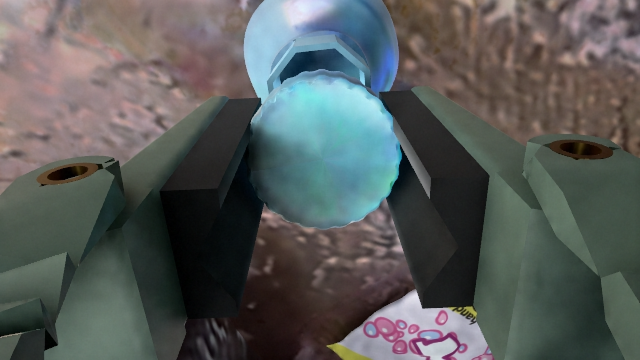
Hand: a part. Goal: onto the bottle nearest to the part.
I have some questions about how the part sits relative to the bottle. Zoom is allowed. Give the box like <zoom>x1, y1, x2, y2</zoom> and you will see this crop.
<zoom>170, 0, 470, 300</zoom>
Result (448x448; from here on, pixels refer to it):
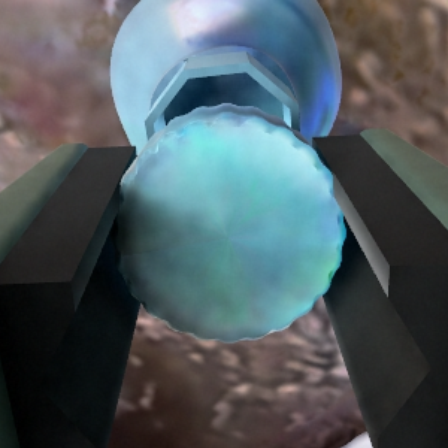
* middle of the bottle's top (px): [224, 144]
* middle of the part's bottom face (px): [227, 205]
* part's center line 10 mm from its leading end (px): [228, 220]
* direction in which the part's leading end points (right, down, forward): [-0.01, -0.31, 0.95]
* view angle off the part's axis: 12 degrees
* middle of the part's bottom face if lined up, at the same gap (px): [224, 154]
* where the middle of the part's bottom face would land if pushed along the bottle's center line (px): [227, 193]
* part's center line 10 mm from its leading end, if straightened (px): [227, 228]

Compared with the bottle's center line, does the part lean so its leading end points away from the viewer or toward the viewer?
away

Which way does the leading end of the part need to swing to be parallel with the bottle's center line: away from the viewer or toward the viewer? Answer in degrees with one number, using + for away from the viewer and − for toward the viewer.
-7

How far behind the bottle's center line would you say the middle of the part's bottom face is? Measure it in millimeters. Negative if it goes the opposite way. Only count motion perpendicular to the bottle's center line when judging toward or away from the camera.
8

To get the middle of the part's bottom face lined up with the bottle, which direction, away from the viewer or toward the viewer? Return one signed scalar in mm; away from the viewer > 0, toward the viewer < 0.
-8
